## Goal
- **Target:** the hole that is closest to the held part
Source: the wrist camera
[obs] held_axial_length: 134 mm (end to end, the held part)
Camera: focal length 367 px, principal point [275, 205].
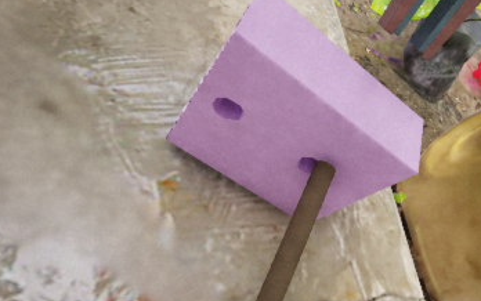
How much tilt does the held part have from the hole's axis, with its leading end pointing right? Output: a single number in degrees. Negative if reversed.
6

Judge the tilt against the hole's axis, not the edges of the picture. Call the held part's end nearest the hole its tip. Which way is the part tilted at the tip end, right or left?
Right

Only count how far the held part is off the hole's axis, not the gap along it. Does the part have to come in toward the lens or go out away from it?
out

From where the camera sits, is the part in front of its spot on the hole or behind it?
in front

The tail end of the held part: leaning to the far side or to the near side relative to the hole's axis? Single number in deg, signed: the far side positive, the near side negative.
8

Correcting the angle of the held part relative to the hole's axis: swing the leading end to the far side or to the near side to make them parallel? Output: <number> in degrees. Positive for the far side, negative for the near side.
8
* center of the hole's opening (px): [311, 166]
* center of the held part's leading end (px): [325, 166]
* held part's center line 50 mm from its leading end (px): [292, 244]
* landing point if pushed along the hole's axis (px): [326, 164]
